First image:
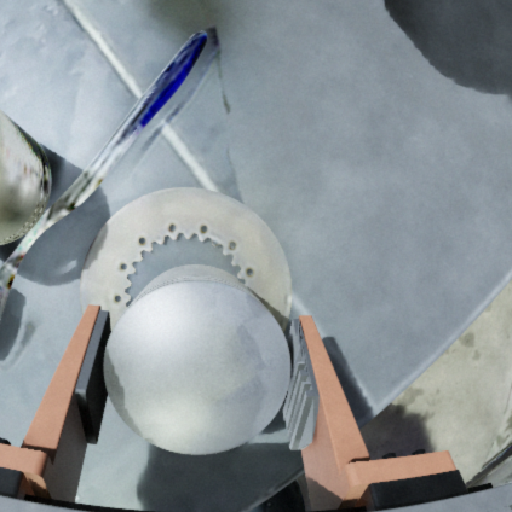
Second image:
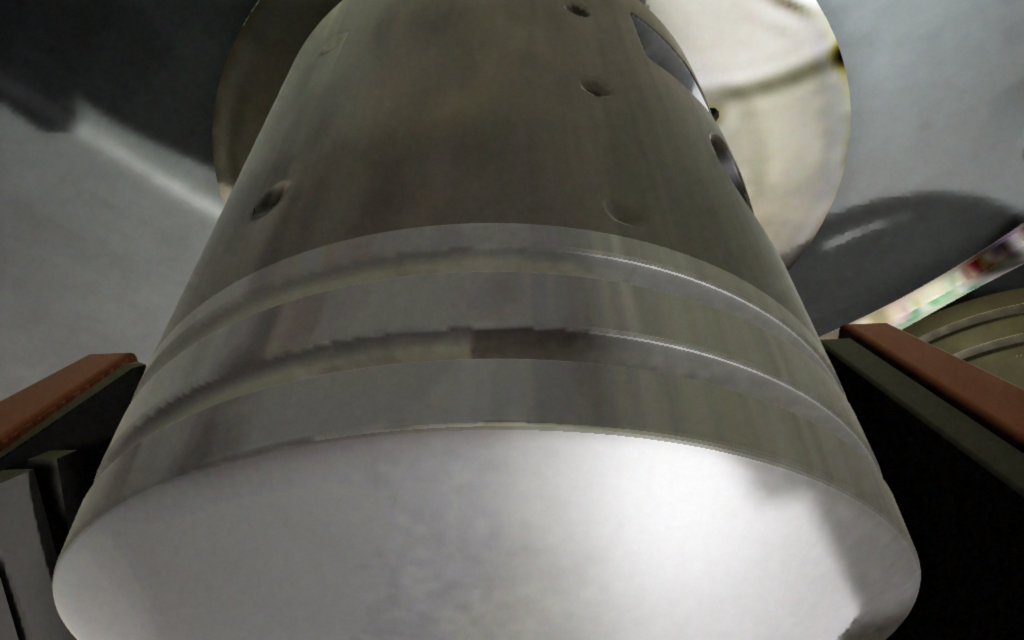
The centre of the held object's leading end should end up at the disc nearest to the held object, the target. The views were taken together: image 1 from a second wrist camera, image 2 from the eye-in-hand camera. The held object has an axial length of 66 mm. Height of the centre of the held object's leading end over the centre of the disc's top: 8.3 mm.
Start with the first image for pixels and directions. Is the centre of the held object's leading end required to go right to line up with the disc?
no
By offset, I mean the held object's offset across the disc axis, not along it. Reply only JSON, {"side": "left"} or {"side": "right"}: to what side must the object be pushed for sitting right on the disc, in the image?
{"side": "left"}
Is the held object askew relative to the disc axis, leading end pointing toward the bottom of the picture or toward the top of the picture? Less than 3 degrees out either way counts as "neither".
up
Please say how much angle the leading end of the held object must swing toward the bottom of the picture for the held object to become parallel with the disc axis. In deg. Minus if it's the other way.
5
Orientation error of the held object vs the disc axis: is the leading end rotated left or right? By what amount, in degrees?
0 degrees
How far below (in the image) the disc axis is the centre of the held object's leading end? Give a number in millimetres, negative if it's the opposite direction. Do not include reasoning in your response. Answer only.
15.2
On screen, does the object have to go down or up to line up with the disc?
Up
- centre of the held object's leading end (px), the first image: [196, 329]
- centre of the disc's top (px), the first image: [185, 293]
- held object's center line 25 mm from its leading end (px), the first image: [196, 344]
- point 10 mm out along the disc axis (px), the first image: [185, 295]
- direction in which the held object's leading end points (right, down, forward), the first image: [-0.07, 0.03, 1.00]
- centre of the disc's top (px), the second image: [530, 218]
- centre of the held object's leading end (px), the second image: [494, 178]
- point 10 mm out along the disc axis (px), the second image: [533, 262]
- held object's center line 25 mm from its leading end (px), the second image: [494, 308]
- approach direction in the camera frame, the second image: [-0.02, -0.78, 0.63]
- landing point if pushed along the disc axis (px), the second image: [493, 141]
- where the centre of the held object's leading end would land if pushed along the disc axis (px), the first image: [195, 327]
